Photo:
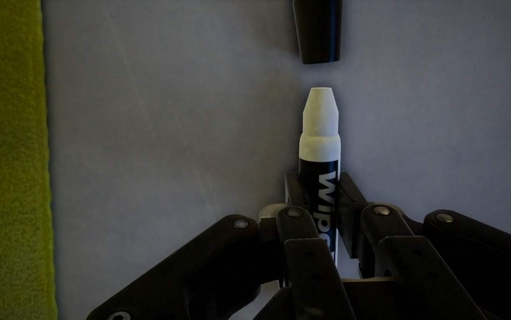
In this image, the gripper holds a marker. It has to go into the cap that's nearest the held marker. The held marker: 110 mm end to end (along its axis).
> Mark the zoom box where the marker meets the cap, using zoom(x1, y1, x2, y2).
zoom(260, 30, 420, 190)
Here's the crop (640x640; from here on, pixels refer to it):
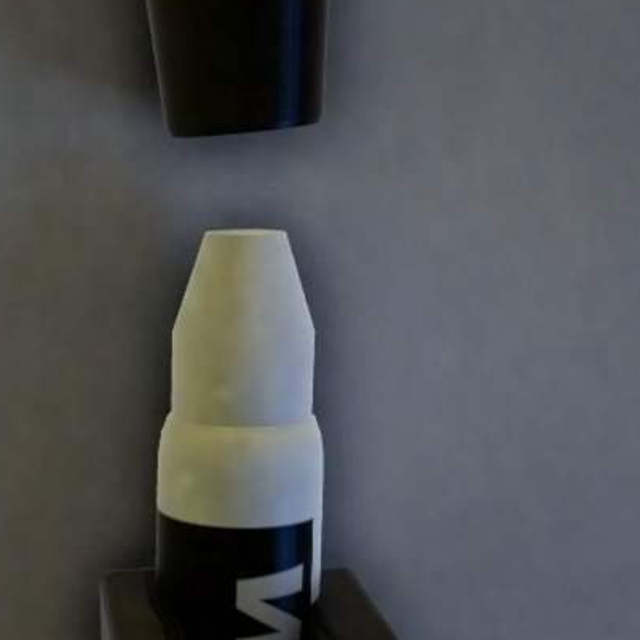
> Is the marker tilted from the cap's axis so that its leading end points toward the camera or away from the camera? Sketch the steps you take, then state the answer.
Leading end at (245, 232)
30 mm back along its center line: (237, 519)
If it were straight, that would be at (259, 515)
The difference has a component of 4.4 px toward the camera
At about 2.86 px/mm, that's 4.4 / 2.86 = 1.5 mm
Its rear end leans asin(1.5 / 30) = 3° that way, so its leading end points away from the camera
Answer: Away
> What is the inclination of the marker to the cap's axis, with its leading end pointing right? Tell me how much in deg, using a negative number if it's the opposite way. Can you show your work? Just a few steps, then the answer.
Leading end at (245, 232)
30 mm back along its center line: (237, 519)
If it were straight, that would be at (259, 515)
The difference has a component of 21.7 px left
At about 9.53 px/mm, that's 21.7 / 9.53 = 2.3 mm
Its rear end leans asin(2.3 / 30) = 4° that way, so its leading end points right
Answer: 4
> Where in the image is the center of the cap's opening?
(244, 125)
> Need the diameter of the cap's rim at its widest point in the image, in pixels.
151 px
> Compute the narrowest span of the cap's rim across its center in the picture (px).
8 px
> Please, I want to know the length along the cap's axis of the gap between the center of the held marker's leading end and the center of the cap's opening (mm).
10.4 mm
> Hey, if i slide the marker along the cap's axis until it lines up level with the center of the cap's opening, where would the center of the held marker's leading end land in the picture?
(240, 126)
